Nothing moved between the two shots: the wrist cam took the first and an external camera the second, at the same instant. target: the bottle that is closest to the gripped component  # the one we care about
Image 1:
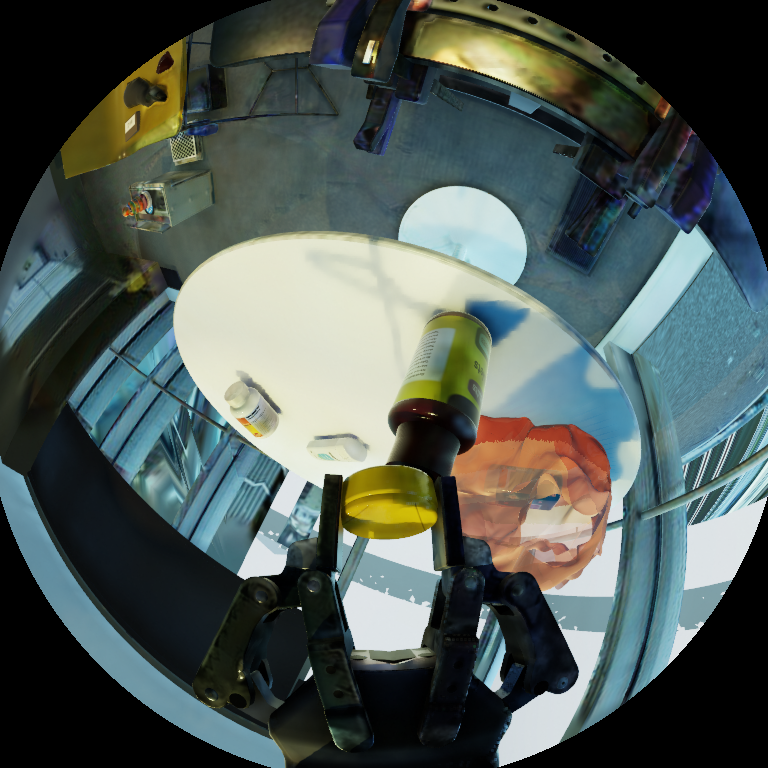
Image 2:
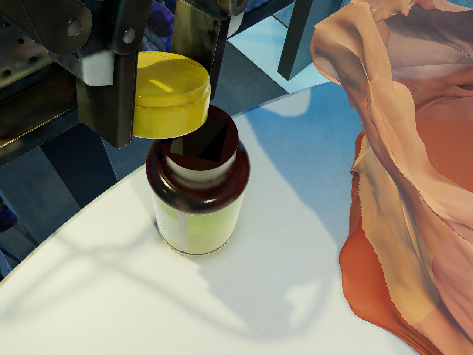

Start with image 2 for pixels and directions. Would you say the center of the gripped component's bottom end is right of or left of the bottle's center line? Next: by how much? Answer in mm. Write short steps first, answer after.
Leading end at x=156, y=110, bottle at x=200, y=135
Gap along the axis ≈ 15.3 mm
Pushed straight on, it lands at x=158, y=130
Its miss has a component of 40.9 px left
Scale that way ≈ 2.41 px/mm
Offset = 40.9 / 2.41 = 17.0 mm
Final answer: 17.0 mm left
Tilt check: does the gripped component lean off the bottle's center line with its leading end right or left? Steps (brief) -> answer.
Leading end at x=156, y=110
10 mm back along its center line: x=155, y=86
If it were straight, that would be at x=154, y=95
The difference has a component of 1.7 px right
At about 2.75 px/mm, that's 1.7 / 2.75 = 0.6 mm
Its tail end leans asin(0.6 / 10) = 3° that way, so its leading end points left
Final answer: Left
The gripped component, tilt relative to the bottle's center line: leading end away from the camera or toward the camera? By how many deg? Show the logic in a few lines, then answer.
Leading end at x=156, y=110
10 mm back along its center line: x=155, y=86
If it were straight, that would be at x=154, y=95
The difference has a component of 10.0 px away from the camera
At about 2.23 px/mm, that's 10.0 / 2.23 = 4.5 mm
Its tail end leans asin(4.5 / 10) = 27° that way, so its leading end points toward the camera
Final answer: 27° toward
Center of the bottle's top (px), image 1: x=415, y=476
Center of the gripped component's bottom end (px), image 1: x=387, y=491
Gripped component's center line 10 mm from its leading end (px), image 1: x=388, y=511
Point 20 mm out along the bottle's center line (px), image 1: x=402, y=513
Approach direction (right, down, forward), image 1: [0.35, -0.75, 0.56]
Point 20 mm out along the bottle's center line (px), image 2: x=201, y=109
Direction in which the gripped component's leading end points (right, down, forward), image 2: [-0.10, 0.79, 0.61]
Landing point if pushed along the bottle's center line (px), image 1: x=399, y=460
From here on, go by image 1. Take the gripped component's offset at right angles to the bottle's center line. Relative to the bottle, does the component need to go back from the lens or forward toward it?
Back from the lens, 14.0 mm.
